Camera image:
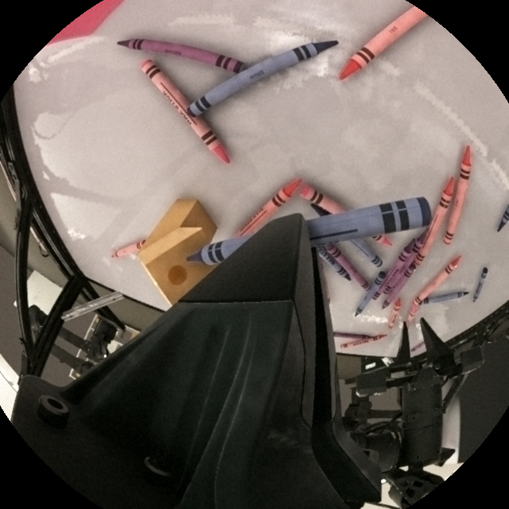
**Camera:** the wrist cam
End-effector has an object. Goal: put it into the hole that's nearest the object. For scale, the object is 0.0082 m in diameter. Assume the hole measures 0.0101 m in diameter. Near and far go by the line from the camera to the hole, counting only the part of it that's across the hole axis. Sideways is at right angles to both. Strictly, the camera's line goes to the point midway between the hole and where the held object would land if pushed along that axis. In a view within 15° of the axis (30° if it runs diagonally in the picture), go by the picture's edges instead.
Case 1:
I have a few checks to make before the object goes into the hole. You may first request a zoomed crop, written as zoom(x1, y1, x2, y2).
zoom(140, 200, 240, 300)
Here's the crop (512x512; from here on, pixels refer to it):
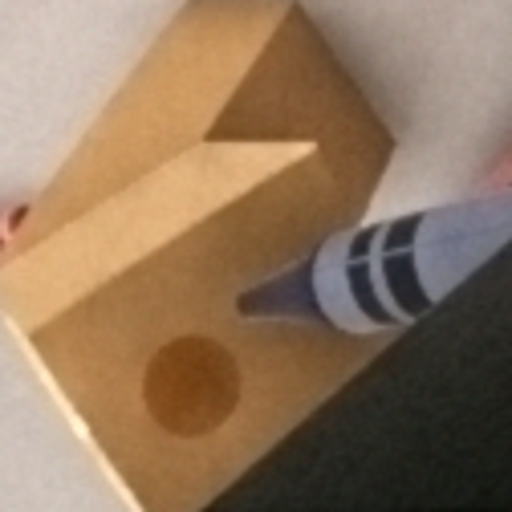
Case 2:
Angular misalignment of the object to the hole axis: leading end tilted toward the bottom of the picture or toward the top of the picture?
Down
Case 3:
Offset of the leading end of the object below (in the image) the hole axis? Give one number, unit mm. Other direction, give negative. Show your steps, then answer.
Leading end at [244, 305], hole at [192, 386]
Gap along the axis ≈ 7.2 mm
Pushed straight in, it lands at [219, 294]
Its miss has a component of 92.9 px toward the top of the picture
Scale that way ≈ 10.3 px/mm
Offset = 92.9 / 10.3 = 9.0 mm
=> -9.0
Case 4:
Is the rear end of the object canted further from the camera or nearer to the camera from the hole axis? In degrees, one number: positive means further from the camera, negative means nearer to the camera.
8
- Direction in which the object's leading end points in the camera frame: [-0.82, 0.15, 0.55]
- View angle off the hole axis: 21°
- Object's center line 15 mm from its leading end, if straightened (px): [309, 332]
